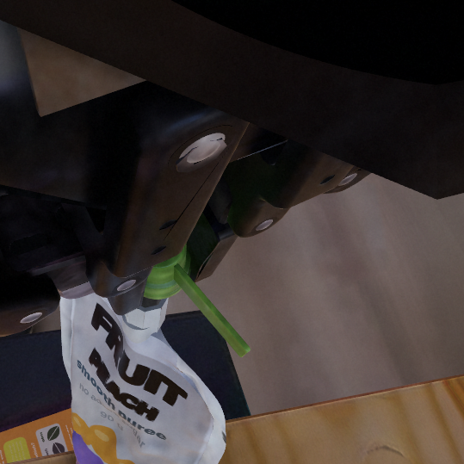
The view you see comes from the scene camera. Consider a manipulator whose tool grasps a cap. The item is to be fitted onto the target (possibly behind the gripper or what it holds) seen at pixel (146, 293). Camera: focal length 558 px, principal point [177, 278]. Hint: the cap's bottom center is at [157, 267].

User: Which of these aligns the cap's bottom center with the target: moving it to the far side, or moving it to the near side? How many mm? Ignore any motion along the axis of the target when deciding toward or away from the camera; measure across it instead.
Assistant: near side, 2.3 mm
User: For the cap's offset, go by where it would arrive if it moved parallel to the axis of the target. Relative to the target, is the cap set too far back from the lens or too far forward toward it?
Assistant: Too far back from the lens, 2.3 mm.
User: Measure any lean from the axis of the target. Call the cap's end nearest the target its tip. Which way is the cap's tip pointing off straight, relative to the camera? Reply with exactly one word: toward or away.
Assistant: away
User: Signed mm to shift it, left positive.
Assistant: 1.9 mm
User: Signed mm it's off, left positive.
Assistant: -1.9 mm
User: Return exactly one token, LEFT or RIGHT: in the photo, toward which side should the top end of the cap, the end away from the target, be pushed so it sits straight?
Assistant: RIGHT
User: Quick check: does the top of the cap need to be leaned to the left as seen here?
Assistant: No.
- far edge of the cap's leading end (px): [160, 235]
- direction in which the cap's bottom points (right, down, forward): [-0.04, 0.27, 0.96]
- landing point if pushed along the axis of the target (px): [154, 287]
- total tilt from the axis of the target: 23°
